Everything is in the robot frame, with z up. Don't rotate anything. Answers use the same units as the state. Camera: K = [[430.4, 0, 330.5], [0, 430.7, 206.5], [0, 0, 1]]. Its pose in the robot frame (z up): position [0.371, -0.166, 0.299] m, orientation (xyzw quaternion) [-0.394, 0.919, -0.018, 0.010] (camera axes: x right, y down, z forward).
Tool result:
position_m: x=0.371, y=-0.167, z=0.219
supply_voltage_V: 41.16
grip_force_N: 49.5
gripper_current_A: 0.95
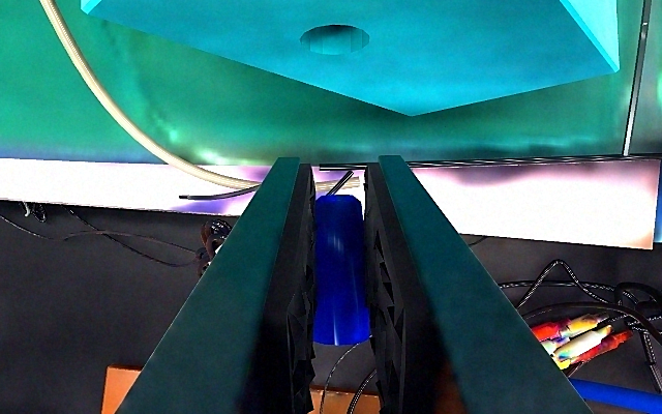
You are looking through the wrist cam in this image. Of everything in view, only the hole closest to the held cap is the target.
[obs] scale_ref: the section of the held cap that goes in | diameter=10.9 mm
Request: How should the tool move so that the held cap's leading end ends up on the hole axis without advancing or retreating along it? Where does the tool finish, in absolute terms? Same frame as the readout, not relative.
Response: x=0.371, y=-0.167, z=0.226
